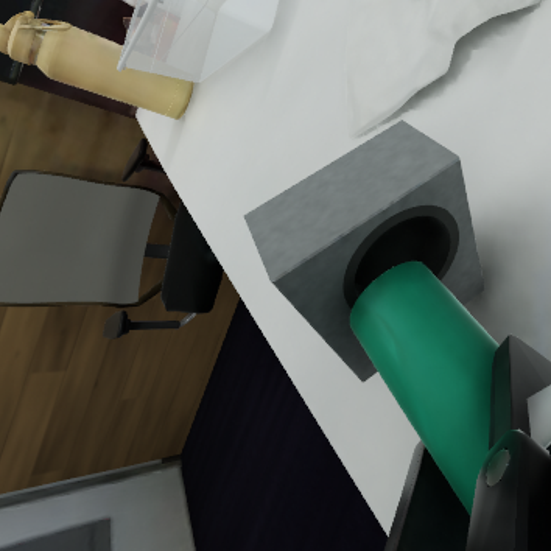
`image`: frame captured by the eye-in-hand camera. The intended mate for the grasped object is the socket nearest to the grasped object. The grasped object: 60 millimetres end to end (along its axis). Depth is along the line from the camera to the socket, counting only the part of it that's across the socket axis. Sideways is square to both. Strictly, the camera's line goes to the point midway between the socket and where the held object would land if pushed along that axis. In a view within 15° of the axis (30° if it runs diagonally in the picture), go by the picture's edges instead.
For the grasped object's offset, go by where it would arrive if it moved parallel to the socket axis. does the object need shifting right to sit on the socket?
yes
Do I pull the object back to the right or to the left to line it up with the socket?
right
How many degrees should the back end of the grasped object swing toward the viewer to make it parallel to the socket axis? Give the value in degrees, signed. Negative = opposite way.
7.7
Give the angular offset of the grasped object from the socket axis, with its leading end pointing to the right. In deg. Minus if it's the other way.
-0.7
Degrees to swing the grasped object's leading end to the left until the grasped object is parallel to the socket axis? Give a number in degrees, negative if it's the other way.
-0.7
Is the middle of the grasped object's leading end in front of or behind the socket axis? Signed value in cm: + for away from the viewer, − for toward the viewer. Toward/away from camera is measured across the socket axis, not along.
0.44
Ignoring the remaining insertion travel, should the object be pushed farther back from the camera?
No.
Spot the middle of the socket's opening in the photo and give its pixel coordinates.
(405, 264)
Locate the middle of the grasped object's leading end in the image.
(390, 296)
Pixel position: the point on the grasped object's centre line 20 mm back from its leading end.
(429, 347)
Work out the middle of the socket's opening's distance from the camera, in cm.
11.9 cm
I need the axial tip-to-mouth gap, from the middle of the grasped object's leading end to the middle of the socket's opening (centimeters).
0.23 cm
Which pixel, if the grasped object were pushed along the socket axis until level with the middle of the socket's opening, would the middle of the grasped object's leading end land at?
(386, 291)
